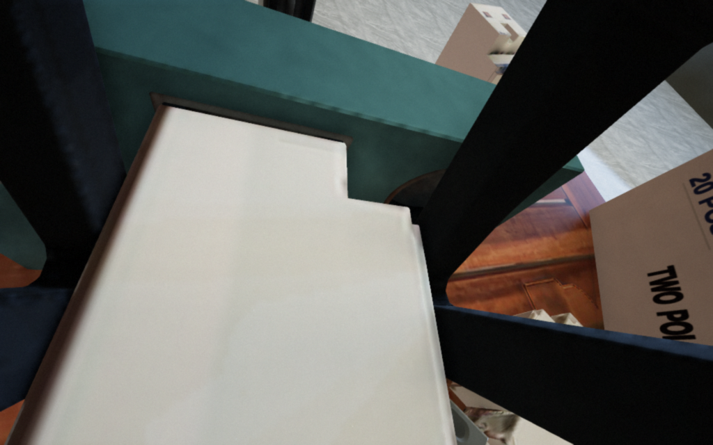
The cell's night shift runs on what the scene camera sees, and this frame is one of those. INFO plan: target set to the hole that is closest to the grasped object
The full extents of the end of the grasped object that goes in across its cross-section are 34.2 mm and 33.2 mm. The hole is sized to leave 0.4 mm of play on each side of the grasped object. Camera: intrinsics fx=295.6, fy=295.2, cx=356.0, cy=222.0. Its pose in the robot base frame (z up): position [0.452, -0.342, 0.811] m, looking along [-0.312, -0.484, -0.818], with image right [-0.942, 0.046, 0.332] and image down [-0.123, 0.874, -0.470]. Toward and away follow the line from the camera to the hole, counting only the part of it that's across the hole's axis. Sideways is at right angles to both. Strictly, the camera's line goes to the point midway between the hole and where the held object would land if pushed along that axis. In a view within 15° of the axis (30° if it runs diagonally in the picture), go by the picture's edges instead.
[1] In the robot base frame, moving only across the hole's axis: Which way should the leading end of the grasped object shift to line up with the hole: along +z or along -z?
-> -z
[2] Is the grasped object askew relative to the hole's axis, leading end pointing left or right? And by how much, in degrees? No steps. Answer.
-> Right, 1 degree
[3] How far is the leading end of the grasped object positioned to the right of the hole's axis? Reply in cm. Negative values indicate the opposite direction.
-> +0.02
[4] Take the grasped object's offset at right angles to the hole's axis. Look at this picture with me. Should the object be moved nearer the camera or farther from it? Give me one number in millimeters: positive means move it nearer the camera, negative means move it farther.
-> -2.5 mm
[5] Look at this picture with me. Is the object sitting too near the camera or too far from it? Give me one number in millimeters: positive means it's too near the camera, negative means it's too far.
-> +2.5 mm
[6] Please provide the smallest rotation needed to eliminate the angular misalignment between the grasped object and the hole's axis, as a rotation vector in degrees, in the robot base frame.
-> [-1, 0, 1]
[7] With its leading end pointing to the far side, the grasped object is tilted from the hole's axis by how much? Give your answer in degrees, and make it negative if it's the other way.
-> +1
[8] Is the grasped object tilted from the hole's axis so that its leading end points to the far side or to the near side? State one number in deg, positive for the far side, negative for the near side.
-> +1
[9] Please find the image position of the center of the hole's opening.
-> (256, 176)
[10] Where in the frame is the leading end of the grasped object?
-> (257, 176)
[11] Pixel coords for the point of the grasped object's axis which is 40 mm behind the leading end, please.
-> (227, 365)
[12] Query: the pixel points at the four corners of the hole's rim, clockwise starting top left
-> (161, 101), (343, 141), (310, 219), (188, 204)
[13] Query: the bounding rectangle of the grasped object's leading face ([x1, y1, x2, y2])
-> [161, 98, 346, 221]
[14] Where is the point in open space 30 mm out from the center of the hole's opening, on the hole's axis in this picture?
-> (238, 299)
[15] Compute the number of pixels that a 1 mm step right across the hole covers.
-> 4.4
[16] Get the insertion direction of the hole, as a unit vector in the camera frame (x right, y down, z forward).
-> [-0.05, -0.87, 0.48]
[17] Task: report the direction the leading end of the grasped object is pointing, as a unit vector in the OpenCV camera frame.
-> [-0.05, -0.86, 0.50]
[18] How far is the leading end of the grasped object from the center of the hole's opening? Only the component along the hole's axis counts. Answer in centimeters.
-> 0.18 cm
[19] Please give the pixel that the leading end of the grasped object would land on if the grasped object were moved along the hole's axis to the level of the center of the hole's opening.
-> (258, 170)
